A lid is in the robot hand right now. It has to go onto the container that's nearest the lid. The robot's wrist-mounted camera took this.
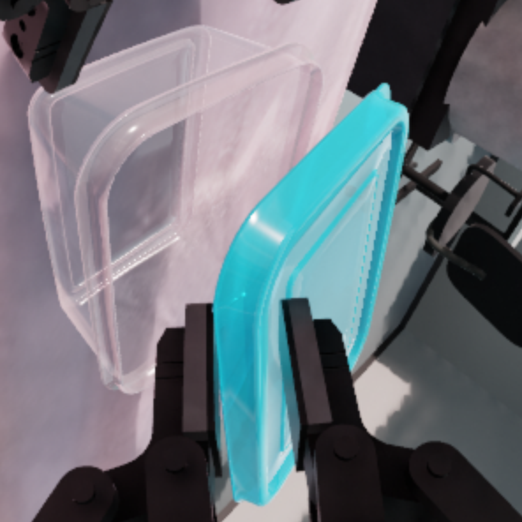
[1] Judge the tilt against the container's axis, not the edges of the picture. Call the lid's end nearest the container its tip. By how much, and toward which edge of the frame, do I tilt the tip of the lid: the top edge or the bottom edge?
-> 14° toward the top edge
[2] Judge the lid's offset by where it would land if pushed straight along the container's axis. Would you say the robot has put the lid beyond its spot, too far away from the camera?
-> Yes
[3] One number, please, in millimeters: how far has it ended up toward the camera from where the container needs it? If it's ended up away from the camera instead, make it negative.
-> -5.8 mm
